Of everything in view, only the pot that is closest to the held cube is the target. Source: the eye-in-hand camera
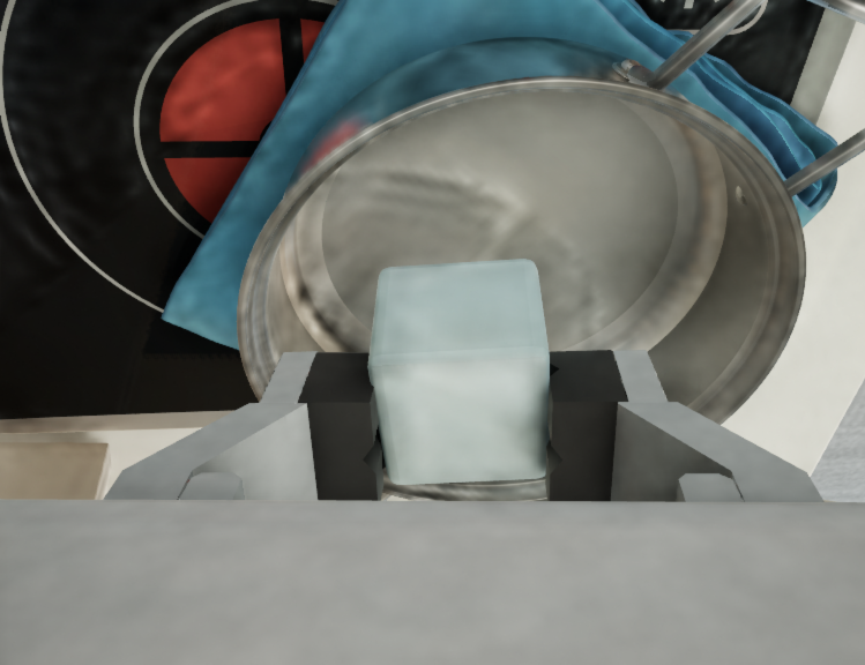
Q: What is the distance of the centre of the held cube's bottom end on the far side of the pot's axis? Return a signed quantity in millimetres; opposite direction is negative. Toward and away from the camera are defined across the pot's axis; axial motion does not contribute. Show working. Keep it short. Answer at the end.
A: Leading end at (461, 321), pot at (523, 340)
Gap along the axis ≈ 8.9 mm
Pushed straight in, it lands at (456, 285)
Its miss has a component of 66.0 px toward the camera
Scale that way ≈ 4.23 px/mm
Offset = 66.0 / 4.23 = 15.6 mm
Answer: -15.6
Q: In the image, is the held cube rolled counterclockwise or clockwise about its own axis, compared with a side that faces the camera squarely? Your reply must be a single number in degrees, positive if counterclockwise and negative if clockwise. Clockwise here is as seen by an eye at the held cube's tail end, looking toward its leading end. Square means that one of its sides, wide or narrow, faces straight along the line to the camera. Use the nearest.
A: 3
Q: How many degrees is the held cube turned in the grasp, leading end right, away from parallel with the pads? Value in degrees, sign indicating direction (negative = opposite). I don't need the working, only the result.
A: -1
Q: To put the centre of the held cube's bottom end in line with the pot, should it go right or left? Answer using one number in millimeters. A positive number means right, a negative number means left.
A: 9.6
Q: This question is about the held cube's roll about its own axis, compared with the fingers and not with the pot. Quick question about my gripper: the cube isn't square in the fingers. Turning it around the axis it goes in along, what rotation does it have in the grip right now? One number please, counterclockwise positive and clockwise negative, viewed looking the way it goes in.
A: 3°
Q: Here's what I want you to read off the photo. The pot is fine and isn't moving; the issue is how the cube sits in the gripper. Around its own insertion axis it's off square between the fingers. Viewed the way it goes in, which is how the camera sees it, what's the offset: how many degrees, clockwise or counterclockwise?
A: 3 degrees counterclockwise
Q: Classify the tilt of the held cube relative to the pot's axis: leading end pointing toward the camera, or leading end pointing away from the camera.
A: away
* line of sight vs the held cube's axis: 38 deg
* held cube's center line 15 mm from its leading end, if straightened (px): (472, 391)
